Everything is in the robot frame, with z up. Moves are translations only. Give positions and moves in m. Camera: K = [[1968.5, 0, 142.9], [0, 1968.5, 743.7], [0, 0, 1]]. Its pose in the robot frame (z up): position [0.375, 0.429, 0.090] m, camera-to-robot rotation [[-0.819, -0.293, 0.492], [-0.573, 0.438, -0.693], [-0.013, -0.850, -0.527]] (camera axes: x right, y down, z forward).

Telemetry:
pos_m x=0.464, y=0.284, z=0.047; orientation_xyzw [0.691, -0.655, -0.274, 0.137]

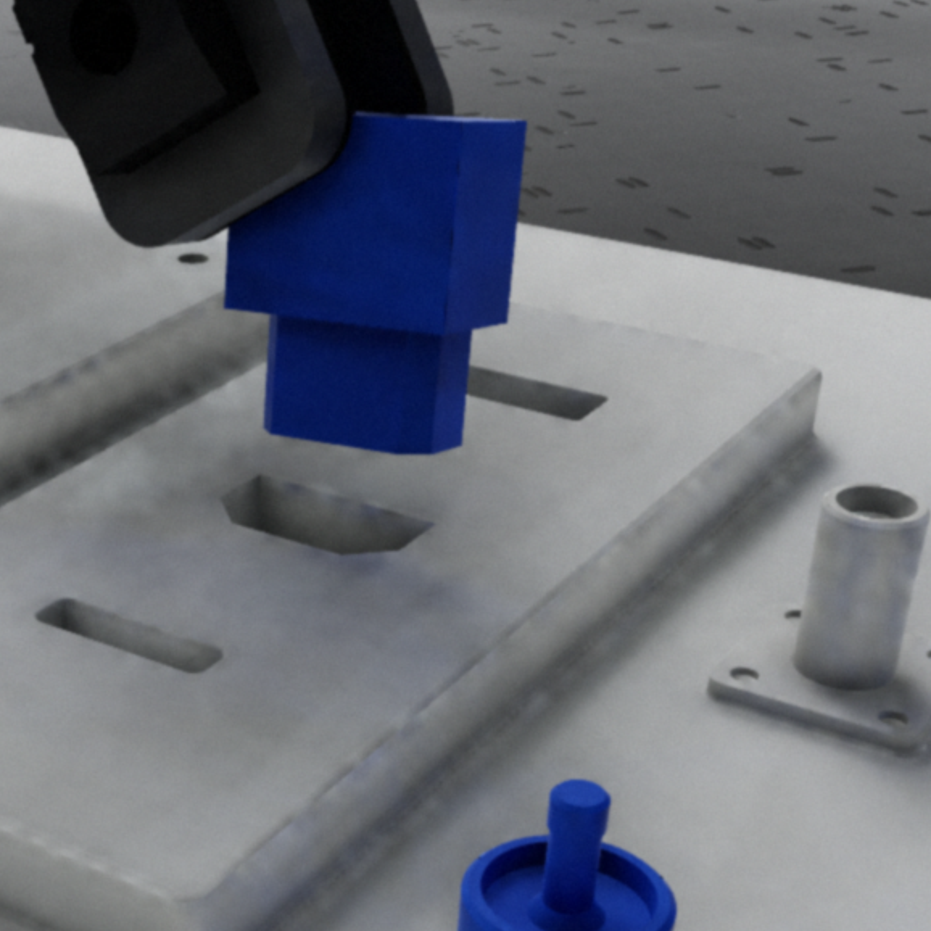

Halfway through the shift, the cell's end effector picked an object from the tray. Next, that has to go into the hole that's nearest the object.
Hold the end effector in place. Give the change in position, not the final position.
x=0.000, y=0.000, z=0.000
